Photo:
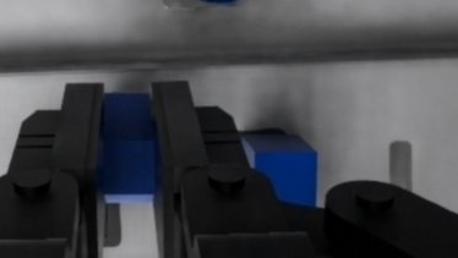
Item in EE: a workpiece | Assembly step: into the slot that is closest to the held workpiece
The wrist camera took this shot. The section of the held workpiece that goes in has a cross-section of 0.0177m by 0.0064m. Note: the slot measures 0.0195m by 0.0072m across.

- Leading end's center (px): (127, 135)
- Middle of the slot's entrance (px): (88, 190)
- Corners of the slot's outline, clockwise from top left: (69, 143), (105, 142), (107, 237), (72, 238)
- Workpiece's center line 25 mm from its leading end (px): (128, 166)
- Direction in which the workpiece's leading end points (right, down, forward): [-0.03, -0.05, 1.00]
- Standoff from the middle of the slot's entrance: 2.5 mm
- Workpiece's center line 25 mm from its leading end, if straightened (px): (132, 165)
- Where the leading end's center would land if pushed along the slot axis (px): (127, 132)
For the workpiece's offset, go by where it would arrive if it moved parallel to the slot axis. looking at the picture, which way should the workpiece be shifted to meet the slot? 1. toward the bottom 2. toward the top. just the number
1
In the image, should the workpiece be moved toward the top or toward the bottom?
Bottom
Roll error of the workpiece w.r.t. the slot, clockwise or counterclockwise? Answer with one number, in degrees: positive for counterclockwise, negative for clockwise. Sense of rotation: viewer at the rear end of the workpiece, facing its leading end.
-1.4
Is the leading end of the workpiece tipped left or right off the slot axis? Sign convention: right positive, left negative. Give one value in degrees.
+1.4
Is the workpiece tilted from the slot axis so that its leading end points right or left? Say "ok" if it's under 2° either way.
ok
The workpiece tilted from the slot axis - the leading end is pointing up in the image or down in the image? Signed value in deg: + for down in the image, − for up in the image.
-0.3
